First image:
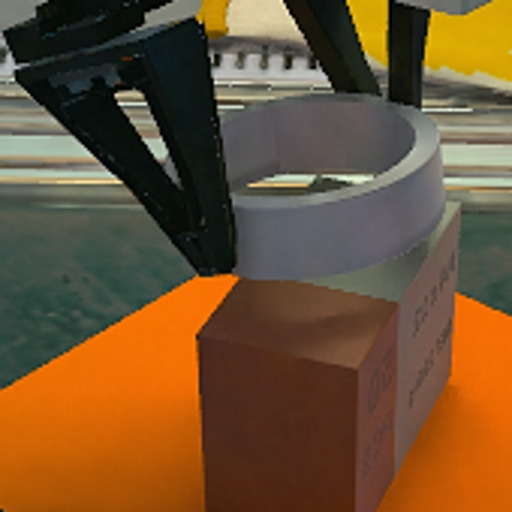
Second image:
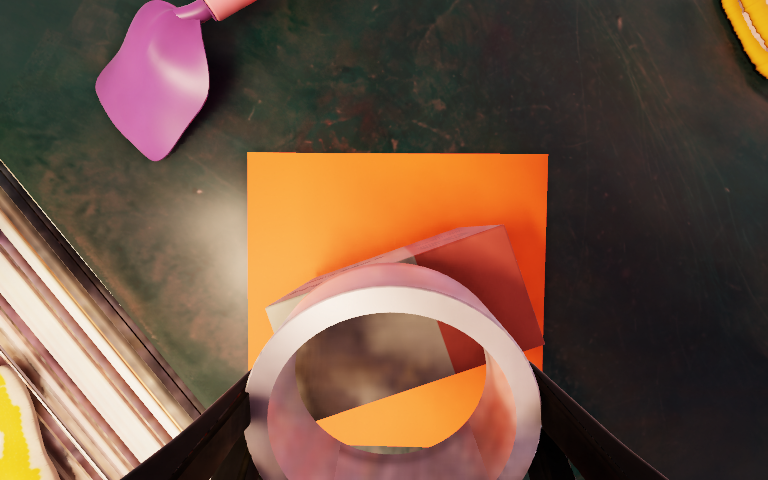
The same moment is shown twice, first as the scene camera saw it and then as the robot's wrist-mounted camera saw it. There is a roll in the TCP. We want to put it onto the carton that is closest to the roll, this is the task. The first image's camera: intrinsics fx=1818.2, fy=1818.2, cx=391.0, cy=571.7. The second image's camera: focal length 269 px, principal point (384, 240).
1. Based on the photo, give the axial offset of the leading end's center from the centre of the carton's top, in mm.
8.9
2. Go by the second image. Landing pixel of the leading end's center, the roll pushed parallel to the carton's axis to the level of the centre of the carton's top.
(390, 362)
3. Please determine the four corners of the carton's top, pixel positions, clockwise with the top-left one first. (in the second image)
(262, 307), (505, 222), (547, 345), (306, 426)
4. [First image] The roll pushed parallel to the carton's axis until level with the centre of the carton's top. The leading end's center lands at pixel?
(310, 241)
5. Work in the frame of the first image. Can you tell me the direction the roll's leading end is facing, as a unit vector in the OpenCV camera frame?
[0.09, 0.80, 0.59]
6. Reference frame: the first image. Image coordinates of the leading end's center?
(310, 217)
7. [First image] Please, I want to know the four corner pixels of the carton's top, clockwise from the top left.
(315, 173), (463, 202), (358, 370), (193, 333)
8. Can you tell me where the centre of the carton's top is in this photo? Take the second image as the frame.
(404, 326)
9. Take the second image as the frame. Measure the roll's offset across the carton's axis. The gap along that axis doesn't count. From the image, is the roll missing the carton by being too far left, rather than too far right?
Yes
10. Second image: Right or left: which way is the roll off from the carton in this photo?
It's off to the left.
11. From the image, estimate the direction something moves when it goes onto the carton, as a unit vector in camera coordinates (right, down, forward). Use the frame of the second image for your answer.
[0.02, -0.03, 1.00]
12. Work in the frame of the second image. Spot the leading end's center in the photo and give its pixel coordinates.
(390, 373)
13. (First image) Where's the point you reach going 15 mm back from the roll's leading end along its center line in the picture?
(305, 173)
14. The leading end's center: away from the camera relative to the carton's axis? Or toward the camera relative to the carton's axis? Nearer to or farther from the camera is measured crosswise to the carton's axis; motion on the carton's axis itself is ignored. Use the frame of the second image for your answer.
Away
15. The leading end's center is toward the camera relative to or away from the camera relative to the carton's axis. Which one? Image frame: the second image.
Away
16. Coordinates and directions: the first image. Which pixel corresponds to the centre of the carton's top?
(335, 264)
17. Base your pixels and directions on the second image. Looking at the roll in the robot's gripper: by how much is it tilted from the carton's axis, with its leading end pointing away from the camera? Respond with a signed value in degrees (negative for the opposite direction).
-8
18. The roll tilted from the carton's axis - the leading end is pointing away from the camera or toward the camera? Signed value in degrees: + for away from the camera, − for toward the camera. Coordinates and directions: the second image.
-8
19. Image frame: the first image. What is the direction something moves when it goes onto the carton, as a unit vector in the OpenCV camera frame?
[-0.03, 0.75, 0.66]
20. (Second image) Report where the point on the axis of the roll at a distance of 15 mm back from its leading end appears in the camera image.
(390, 404)
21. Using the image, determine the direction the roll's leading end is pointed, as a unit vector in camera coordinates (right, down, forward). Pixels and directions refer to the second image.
[0.01, -0.17, 0.98]
